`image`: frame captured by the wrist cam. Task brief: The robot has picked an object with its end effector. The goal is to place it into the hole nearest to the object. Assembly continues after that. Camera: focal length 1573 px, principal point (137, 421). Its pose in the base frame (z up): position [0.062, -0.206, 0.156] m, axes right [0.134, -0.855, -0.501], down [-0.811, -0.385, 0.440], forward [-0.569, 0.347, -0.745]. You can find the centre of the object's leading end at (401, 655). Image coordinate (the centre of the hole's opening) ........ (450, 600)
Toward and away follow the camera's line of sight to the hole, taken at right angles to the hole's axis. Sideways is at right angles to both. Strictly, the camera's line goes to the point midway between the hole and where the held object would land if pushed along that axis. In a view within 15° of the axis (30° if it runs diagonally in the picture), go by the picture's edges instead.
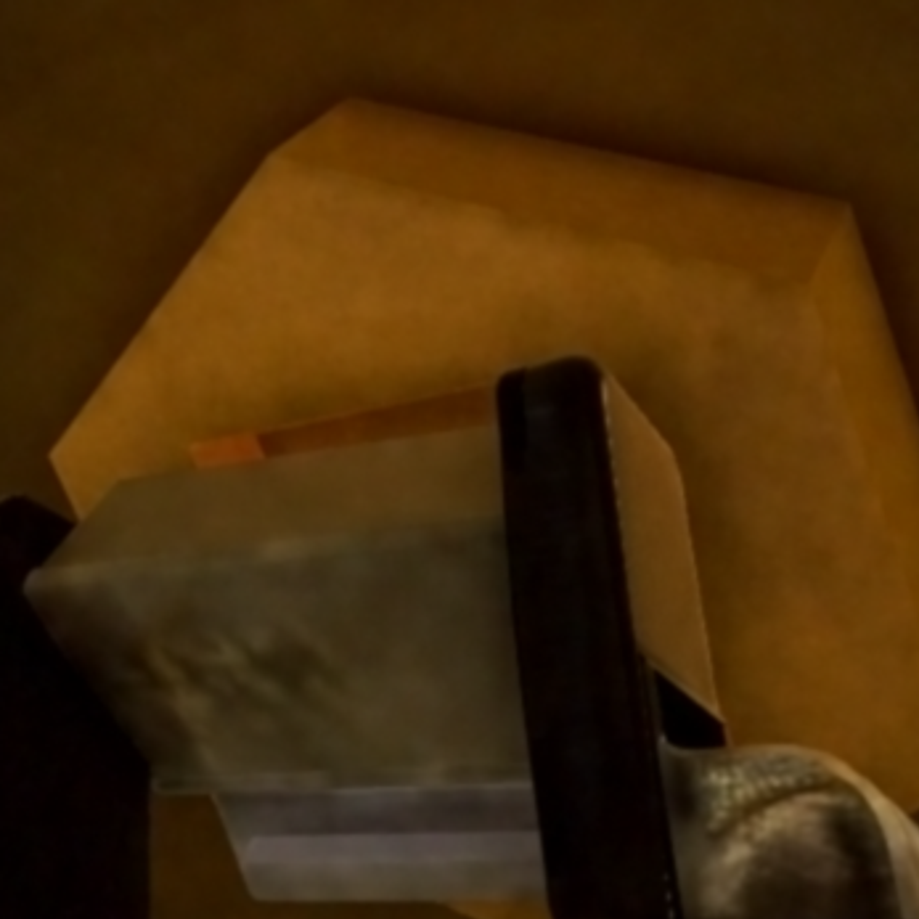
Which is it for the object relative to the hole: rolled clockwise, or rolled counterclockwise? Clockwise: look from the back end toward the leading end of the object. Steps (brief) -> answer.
Across its leading end, its midline runs from (186, 672) to (650, 636)
Matched to the hole, that would run from (195, 691) to (642, 613)
So it's rolled about 6° clockwise
Answer: Clockwise
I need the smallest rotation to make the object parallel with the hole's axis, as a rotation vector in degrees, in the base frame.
[-7, -4, 0]
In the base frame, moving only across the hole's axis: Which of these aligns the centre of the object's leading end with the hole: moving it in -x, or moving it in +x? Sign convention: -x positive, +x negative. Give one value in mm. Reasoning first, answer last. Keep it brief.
Move right ≈ 0.9 mm, along [-0.21, -0.98, 0.00]
Move away from the camera ≈ 5.4 mm, along [-0.98, 0.21, 0.00]
x: 0.9 × -0.21 + 5.4 × -0.98 = -5.5 mm
Answer: 5.5
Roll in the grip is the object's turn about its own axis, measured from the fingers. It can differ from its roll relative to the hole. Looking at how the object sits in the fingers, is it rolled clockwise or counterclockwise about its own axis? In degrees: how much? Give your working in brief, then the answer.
Across its leading end, its midline runs from (186, 672) to (650, 636)
Square in the fingers, that would run from (194, 691) to (642, 614)
So it's rolled about 6° clockwise
Answer: Clockwise, 6°
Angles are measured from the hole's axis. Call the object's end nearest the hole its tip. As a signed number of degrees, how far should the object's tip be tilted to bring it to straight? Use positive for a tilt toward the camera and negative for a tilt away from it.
+5°
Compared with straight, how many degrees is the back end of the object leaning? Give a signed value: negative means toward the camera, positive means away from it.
-5°
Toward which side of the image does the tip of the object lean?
Left
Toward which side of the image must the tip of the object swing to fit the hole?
Right
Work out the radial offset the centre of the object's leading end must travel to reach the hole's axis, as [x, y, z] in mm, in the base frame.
[-5.4, 0.3, 0.0]
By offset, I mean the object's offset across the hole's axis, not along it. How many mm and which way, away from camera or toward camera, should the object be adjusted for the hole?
5.4 mm away from the camera.
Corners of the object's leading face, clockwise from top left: (113, 476), (589, 406), (704, 845), (253, 851)
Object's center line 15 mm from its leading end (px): (354, 758)
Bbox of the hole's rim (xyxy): [186, 359, 744, 788]
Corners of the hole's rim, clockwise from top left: (186, 445), (589, 359), (744, 773), (341, 788)
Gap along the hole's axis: 16.8 mm
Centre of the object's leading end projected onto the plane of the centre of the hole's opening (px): (466, 559)
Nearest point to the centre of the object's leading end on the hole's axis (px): (384, 698)
